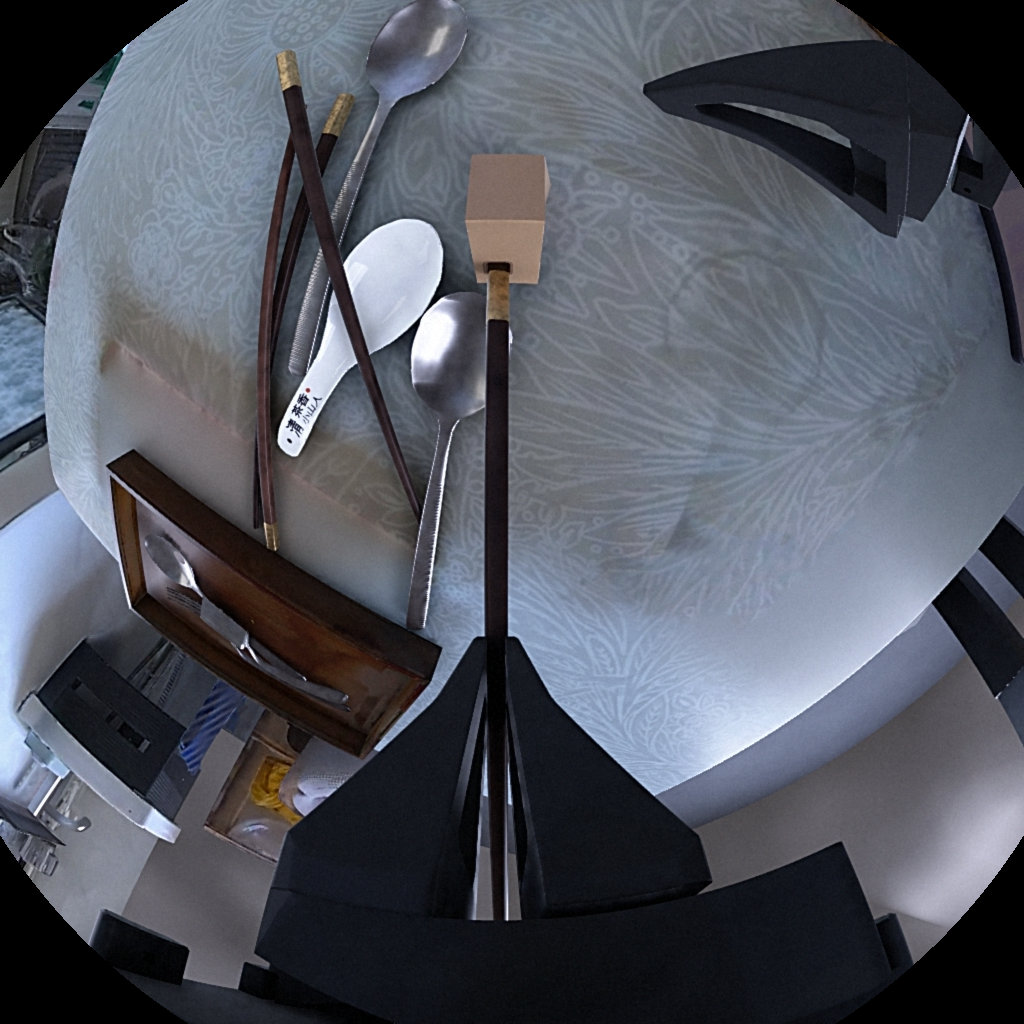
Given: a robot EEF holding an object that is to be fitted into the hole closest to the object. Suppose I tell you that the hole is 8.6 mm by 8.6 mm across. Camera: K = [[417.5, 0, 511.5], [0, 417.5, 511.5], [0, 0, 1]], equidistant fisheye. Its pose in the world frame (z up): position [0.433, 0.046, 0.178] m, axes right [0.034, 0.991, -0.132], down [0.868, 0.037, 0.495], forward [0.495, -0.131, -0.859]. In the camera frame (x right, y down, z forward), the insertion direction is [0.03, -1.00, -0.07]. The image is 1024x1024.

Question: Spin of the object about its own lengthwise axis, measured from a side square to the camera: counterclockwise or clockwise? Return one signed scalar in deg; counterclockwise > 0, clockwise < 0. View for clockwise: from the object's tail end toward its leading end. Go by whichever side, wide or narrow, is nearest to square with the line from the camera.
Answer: -7
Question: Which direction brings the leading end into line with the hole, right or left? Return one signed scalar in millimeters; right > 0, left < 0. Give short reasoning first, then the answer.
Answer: Leading end at (498, 275), hole at (498, 268)
Gap along the axis ≈ 2.7 mm
Pushed straight in, it lands at (498, 268)
Its miss has a component of 0.5 px right
Scale that way ≈ 2.92 px/mm
Offset = 0.5 / 2.92 = 0.2 mm
=> -0.2
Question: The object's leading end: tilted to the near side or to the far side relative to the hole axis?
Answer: far side
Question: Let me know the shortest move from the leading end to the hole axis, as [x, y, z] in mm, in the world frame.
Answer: [-0.1, -0.1, 0.3]
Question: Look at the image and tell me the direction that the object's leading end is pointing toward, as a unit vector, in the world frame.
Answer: [-0.78, -0.06, -0.63]
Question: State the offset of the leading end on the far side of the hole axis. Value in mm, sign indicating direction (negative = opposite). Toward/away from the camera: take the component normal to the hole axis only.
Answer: 0.3
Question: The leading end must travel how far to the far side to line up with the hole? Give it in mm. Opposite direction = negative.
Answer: -0.3
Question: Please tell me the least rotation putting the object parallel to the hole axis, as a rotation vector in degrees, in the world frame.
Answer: [2, 13, -3]
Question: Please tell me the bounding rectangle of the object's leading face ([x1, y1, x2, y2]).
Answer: [486, 267, 510, 282]
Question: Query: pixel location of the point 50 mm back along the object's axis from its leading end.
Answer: (496, 404)
